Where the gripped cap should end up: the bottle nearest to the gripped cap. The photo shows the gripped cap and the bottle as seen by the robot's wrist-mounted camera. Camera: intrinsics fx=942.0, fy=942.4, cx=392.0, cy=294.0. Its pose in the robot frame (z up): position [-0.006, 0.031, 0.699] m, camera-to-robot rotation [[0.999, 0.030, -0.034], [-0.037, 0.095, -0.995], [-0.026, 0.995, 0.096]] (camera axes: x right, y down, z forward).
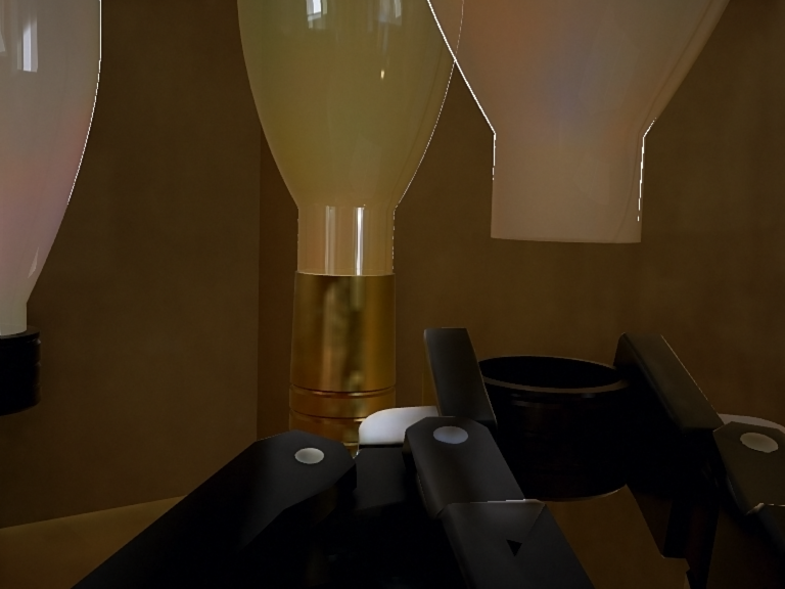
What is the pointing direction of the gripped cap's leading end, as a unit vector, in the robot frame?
[0.01, 0.04, -1.00]
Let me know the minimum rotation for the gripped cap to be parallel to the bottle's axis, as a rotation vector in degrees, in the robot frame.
[-2, 0, 0]
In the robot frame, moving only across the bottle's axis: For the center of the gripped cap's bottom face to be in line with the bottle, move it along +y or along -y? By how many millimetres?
1.3 mm -y
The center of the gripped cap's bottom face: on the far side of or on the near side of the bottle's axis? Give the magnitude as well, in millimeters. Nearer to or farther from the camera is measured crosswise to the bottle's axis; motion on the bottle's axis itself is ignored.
Unclear from this view: somewhere between 14.0 mm to the near side and 8.0 mm to the far side. I'd look again from closer, or from another side.
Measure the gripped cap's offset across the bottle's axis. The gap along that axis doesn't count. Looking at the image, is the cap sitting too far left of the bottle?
Yes
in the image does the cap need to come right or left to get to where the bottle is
right
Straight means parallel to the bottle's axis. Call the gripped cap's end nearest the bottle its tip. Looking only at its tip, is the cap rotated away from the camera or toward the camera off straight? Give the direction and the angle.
Toward the camera, 2.2°
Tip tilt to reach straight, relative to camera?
2.2° away from the camera.
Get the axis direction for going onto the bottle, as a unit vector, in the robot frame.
[0.00, 0.00, -1.00]
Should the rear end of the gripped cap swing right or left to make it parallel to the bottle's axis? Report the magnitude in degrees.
0.7 degrees right
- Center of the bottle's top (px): (564, 239)
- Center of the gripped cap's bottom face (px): (546, 371)
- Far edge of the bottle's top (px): (564, 237)
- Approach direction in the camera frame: [0.03, -1.00, -0.10]
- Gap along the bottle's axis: 22.5 mm
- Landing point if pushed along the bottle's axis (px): (552, 239)
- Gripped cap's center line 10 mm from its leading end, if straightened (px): (544, 428)
